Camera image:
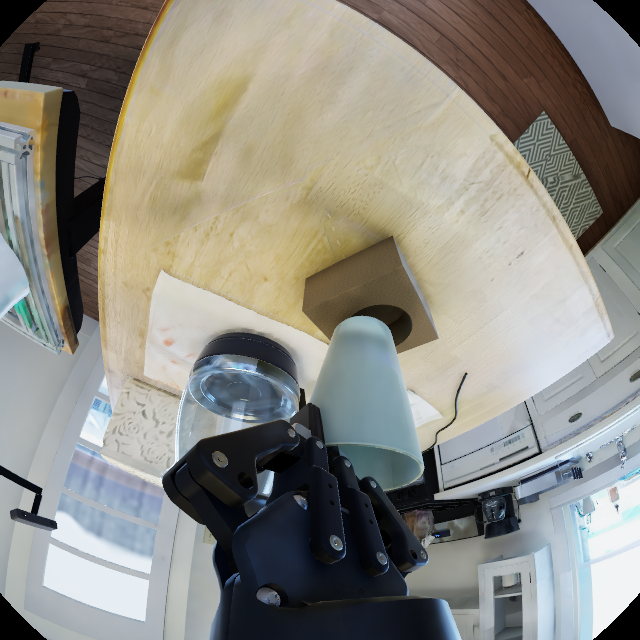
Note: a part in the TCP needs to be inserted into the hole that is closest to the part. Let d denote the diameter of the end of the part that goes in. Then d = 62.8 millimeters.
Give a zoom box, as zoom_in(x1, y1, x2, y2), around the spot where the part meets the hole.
zoom_in(140, 220, 460, 540)
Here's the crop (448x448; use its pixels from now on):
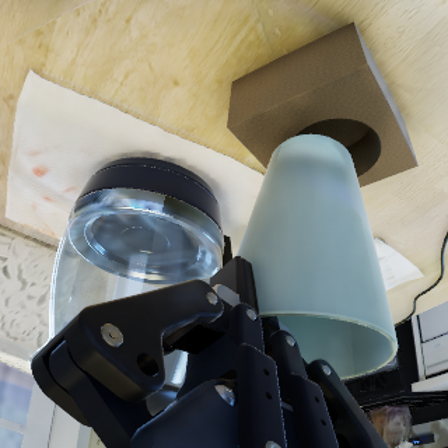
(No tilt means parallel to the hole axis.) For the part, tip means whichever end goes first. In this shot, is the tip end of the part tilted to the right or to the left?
It's tilted to the right.
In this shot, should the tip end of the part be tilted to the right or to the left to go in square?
It should be tilted to the left.
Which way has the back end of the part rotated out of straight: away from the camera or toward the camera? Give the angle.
Toward the camera, 7°
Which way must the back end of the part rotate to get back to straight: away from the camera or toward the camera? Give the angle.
Away from the camera, 7°
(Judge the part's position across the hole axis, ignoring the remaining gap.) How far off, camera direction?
11.1 mm too close to the camera.
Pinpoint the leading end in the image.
(311, 166)
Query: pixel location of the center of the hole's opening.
(334, 153)
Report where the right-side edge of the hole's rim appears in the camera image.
(381, 147)
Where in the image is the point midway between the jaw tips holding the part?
(238, 279)
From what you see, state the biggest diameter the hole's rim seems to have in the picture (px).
95 px
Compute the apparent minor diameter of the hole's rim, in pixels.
64 px
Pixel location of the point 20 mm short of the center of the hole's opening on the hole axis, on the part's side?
(337, 175)
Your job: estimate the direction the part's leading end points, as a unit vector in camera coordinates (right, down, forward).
[0.13, -0.63, 0.77]
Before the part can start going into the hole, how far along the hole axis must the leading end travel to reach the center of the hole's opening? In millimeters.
18.4 mm
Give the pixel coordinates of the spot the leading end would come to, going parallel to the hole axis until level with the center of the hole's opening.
(309, 145)
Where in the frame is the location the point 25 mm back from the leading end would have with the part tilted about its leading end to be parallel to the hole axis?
(313, 197)
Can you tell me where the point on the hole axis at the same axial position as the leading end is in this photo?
(337, 173)
